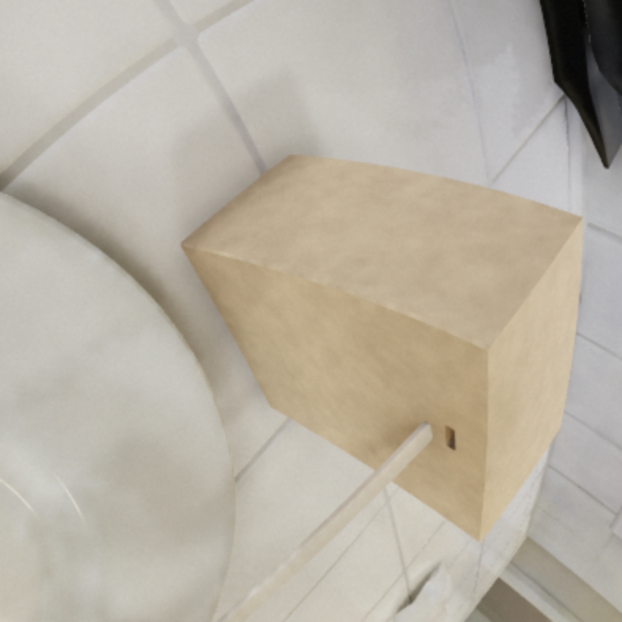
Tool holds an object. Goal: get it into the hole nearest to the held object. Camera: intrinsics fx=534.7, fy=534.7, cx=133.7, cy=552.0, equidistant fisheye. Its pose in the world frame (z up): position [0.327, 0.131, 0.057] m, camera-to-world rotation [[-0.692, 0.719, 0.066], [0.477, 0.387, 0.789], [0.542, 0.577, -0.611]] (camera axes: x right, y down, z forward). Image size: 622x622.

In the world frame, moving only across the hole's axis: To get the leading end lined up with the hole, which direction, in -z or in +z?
+z
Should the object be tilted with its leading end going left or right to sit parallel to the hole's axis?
left
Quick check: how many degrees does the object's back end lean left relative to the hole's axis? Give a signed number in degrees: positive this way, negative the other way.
4
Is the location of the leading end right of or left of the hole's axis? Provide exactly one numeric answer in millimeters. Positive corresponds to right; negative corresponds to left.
-4.1
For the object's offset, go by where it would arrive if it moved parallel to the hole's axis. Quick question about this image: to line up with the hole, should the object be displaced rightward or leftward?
It should be displaced rightward.
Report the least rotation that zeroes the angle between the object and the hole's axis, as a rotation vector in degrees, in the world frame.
[0, -7, -5]
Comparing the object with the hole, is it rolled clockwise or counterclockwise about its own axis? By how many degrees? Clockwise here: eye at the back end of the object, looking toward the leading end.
1° counterclockwise
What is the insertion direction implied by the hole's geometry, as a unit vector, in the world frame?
[-1.00, 0.00, 0.00]
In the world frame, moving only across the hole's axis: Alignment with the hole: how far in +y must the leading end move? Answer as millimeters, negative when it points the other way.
0.0
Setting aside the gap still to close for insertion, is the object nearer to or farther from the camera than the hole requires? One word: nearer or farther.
farther
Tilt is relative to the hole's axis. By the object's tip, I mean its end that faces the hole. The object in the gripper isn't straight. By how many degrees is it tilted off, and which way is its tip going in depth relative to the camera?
7°, tip toward the camera
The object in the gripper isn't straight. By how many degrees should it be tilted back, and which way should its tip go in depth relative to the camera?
7°, tip away from the camera
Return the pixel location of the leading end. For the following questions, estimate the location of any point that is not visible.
[429, 429]
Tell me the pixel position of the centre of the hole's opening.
[450, 438]
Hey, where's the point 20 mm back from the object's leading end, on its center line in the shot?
[355, 503]
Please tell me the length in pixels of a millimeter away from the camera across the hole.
2.5
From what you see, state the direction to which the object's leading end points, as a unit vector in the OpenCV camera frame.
[0.70, -0.68, -0.21]
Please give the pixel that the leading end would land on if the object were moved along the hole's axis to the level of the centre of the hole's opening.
[431, 426]
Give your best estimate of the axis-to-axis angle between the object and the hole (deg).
8
